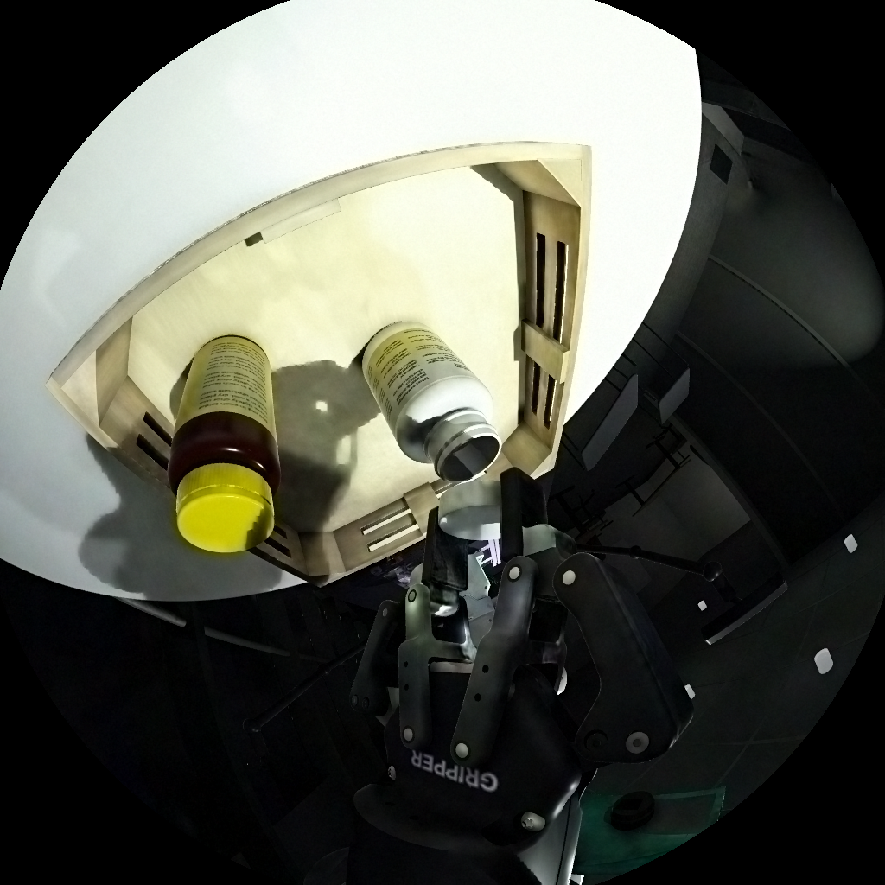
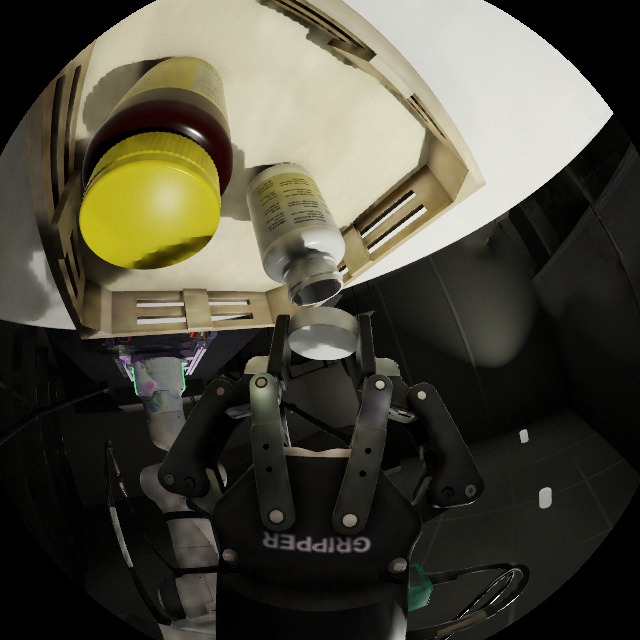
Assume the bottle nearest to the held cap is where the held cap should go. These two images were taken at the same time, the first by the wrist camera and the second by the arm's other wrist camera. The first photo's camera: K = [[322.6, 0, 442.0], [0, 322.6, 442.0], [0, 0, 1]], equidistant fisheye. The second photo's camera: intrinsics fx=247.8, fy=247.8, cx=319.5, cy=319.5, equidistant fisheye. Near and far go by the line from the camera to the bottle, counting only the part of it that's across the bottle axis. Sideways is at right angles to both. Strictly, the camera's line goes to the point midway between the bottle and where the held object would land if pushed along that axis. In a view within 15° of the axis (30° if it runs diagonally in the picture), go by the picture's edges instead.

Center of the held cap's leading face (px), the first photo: (484, 502)
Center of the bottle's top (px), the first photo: (472, 459)
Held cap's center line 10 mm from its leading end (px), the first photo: (485, 523)
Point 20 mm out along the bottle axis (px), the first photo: (493, 490)
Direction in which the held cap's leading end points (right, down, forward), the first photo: [0.03, -0.80, 0.60]
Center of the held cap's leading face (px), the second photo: (323, 328)
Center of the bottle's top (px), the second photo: (317, 293)
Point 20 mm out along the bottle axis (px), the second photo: (328, 322)
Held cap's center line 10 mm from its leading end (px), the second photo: (322, 343)
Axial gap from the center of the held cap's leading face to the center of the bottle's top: 24 mm
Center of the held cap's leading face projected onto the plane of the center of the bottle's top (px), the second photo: (311, 291)
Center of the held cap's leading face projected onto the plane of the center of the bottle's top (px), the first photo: (459, 464)
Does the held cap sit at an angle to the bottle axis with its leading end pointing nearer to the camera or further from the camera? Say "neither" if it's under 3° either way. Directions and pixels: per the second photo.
Further
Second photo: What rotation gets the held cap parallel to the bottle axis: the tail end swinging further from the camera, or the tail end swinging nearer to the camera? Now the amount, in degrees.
Further, 21°
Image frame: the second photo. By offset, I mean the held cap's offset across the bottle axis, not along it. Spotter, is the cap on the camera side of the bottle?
Yes
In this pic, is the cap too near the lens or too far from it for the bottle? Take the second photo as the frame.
Too near
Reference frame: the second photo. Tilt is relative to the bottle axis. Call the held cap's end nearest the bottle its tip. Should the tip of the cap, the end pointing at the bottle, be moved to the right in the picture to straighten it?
No
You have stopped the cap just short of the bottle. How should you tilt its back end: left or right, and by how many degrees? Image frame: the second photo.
Right, 18°
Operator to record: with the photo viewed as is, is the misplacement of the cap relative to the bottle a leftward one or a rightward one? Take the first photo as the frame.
Leftward
